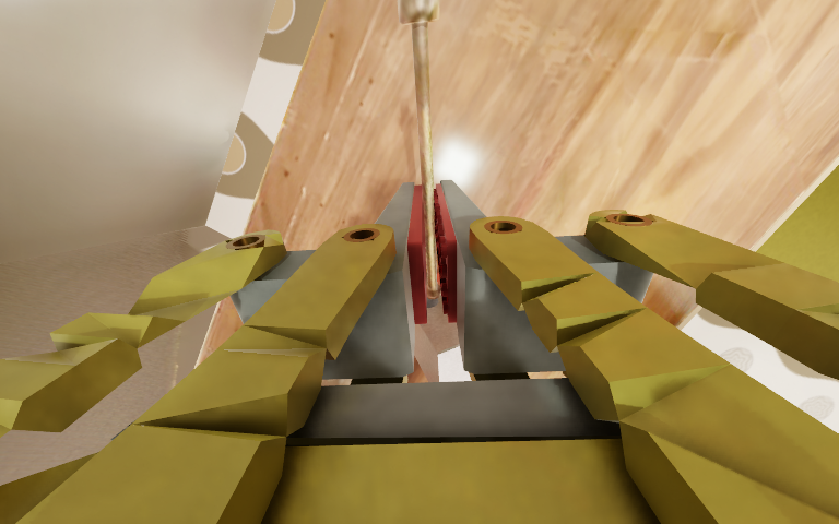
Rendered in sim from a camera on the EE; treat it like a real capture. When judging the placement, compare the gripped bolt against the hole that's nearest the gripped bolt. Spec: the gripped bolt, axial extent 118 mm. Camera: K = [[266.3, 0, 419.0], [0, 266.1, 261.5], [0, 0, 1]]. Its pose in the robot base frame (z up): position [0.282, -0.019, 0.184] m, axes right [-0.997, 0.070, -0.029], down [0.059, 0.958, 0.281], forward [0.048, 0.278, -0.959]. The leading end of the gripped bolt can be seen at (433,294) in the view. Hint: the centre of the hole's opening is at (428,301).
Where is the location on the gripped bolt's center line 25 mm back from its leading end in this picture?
(431,255)
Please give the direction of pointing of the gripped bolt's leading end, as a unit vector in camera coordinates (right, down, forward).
[0.07, 0.77, 0.63]
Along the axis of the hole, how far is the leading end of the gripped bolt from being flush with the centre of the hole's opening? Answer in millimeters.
1.9 mm
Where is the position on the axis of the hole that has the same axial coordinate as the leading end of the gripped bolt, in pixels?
(428,298)
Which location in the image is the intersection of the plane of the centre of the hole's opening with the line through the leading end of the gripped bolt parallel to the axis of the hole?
(433,297)
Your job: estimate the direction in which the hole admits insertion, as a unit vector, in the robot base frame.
[0.00, 0.98, -0.22]
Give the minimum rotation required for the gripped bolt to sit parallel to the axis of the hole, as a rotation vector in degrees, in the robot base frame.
[10, 0, 0]
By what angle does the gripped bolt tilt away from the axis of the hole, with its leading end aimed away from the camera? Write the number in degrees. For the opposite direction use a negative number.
10.2
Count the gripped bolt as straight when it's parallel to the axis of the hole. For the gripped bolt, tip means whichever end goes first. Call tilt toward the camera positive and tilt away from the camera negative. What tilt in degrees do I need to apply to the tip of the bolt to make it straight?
+10.2°
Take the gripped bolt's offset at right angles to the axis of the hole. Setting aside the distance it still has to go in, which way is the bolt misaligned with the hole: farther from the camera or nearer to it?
Farther
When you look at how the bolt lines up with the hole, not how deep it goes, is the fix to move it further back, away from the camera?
No
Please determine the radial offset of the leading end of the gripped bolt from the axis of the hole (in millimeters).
4.0 mm
